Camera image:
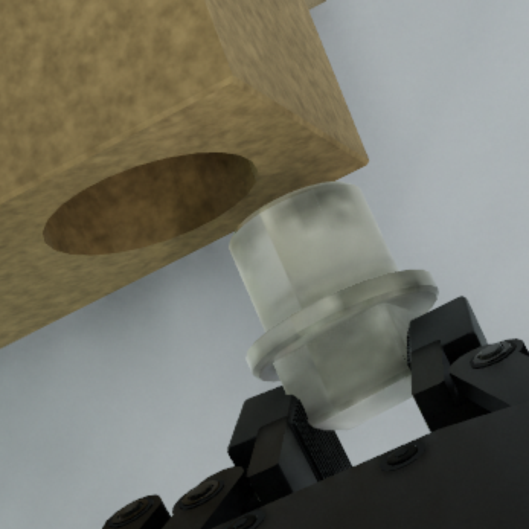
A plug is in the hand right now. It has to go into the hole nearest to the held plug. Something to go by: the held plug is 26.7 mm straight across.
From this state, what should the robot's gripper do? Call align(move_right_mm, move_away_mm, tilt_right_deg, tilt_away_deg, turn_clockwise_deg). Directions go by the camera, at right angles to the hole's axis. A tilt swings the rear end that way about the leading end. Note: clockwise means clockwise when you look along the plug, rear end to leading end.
align(-17.4, 1.2, -3, 0, 0)
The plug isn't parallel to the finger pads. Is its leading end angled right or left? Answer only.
left
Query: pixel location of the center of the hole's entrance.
[153, 206]
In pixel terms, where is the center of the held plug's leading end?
[293, 214]
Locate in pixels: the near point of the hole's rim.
[133, 167]
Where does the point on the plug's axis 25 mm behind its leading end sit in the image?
[368, 379]
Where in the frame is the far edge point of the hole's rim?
[170, 239]
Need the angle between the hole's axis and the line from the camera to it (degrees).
69°
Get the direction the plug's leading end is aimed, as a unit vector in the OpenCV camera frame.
[-0.43, -0.86, 0.28]
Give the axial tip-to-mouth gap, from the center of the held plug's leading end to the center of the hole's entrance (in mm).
8 mm
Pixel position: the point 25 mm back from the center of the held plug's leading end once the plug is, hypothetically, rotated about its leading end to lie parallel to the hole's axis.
[357, 383]
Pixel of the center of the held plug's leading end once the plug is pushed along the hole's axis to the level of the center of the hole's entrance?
[273, 160]
